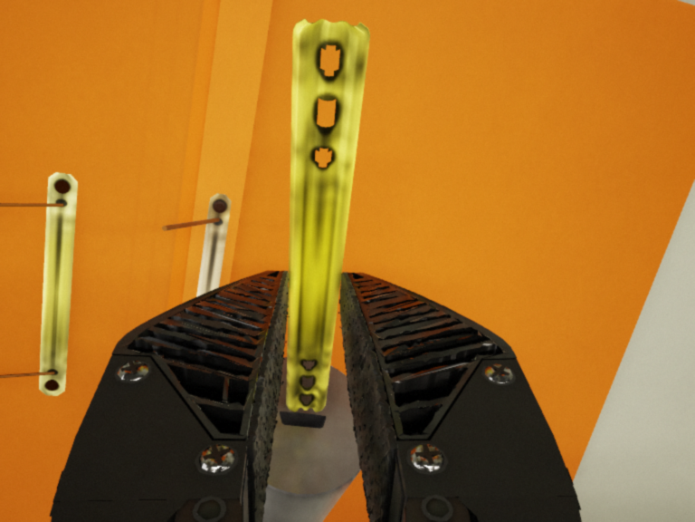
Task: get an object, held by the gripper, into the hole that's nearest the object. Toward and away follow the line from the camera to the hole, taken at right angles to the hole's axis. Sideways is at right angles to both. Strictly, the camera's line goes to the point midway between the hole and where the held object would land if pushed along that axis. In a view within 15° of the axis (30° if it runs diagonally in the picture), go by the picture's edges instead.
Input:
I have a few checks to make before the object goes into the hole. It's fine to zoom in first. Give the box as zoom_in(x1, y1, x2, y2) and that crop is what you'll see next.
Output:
zoom_in(250, 320, 390, 460)
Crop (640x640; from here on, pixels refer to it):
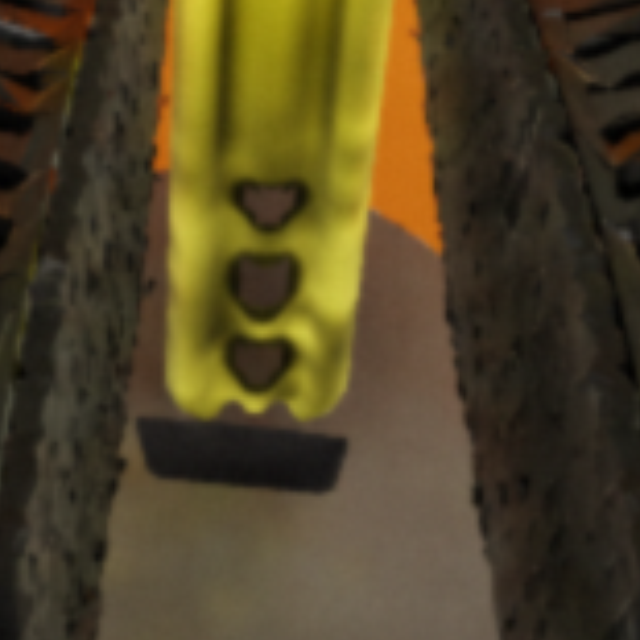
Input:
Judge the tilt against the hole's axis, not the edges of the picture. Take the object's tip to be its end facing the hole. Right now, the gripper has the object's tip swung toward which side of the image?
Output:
Right
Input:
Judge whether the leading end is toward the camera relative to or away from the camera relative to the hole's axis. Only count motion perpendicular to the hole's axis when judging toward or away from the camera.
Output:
away
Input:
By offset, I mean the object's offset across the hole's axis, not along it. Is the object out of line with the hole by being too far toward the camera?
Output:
No
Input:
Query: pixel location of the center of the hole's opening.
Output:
[242, 455]
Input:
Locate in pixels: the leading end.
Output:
[255, 408]
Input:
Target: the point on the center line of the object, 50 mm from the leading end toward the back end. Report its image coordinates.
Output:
[283, 14]
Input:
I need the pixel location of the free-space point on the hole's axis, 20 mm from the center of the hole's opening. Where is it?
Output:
[304, 326]
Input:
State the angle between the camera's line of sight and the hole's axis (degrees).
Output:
29°
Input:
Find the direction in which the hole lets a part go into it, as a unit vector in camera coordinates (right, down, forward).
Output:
[-0.27, 0.65, 0.71]
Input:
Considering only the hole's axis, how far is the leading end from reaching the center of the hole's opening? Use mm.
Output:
4 mm
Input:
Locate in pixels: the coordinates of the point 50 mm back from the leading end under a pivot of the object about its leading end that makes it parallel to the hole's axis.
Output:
[434, 32]
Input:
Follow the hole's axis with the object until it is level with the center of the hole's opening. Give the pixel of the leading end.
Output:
[245, 430]
